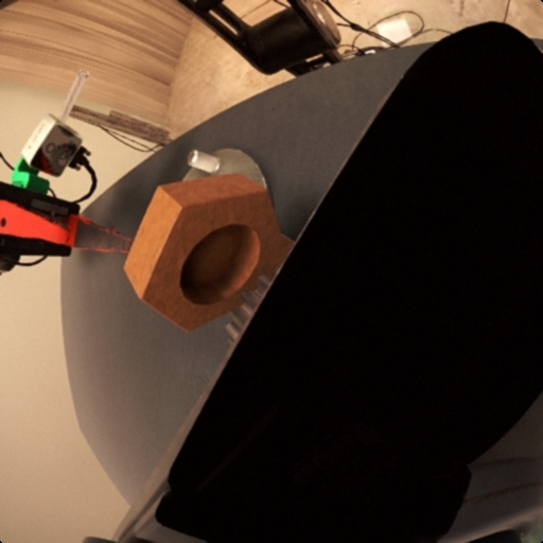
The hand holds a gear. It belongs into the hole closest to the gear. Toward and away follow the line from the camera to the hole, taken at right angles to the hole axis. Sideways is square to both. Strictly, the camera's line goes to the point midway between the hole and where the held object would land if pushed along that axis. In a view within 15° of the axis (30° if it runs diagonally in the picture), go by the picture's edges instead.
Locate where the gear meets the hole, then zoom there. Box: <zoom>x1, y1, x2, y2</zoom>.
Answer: <zoom>140, 170, 330, 360</zoom>
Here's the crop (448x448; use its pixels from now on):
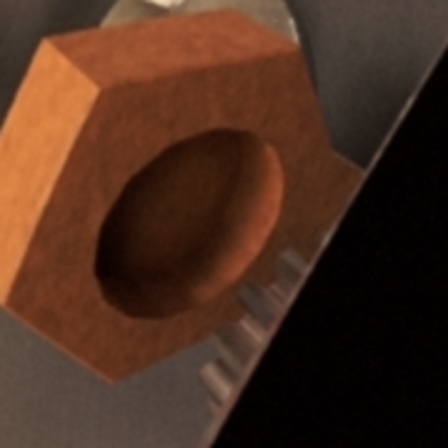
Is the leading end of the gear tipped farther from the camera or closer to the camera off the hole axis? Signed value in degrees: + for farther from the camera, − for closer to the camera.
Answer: +5
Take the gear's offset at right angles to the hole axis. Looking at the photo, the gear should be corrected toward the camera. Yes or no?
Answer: Yes
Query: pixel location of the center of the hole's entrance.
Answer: (195, 230)
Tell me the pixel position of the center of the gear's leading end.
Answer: (301, 328)
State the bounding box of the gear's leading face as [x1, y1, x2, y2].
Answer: [196, 225, 389, 417]
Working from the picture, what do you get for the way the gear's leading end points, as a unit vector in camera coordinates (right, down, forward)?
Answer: [-0.62, -0.52, 0.58]
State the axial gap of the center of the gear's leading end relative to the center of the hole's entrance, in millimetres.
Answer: 27.3 mm
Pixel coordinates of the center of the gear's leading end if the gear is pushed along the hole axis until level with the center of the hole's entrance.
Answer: (211, 242)
